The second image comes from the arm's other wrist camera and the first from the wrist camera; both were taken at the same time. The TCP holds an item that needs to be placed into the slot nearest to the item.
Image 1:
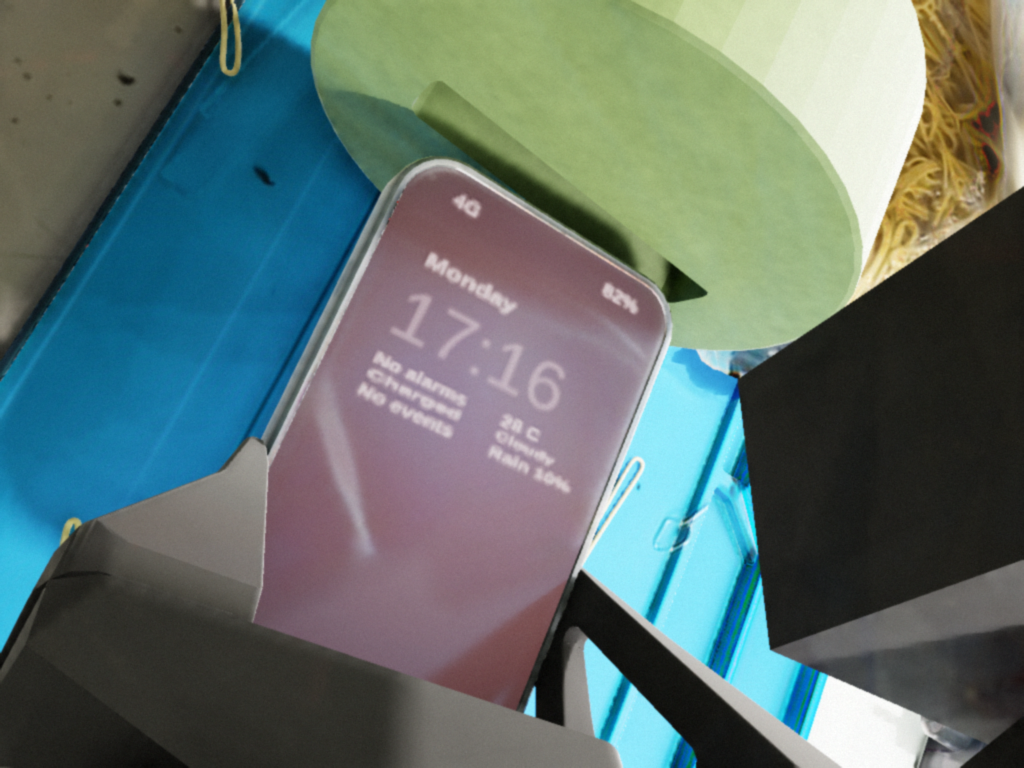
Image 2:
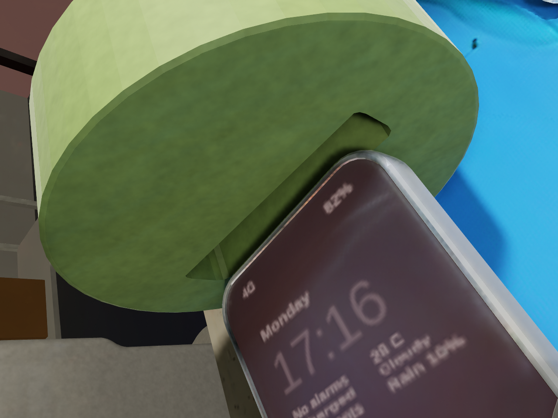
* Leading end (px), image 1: [553, 226]
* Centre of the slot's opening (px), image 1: [565, 205]
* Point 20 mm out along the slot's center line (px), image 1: [528, 277]
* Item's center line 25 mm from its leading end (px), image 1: [511, 322]
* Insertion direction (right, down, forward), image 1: [0.43, -0.87, 0.26]
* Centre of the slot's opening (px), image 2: [279, 211]
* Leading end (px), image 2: [291, 224]
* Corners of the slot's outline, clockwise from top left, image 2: [183, 277], [357, 109], [395, 130], [225, 281]
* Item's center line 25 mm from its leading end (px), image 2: [330, 294]
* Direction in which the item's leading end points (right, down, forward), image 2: [-0.41, -0.75, 0.52]
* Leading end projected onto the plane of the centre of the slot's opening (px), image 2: [285, 211]
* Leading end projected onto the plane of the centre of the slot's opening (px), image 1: [562, 209]
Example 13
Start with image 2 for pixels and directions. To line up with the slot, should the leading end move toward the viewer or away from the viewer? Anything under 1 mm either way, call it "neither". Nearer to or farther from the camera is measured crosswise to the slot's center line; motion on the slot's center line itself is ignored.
Toward
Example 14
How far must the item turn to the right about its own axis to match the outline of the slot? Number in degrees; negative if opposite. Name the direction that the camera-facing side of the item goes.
1.9
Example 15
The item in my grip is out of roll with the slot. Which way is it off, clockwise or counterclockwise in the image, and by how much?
Counterclockwise, by 1.9°.
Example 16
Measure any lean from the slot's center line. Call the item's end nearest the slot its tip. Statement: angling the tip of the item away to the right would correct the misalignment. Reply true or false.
true
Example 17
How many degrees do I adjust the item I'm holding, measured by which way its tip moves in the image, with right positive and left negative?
5.3°
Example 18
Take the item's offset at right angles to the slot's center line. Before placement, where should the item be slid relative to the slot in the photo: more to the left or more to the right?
It should be slid more to the left.
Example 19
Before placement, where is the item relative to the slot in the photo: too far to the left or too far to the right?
It's too far to the right.
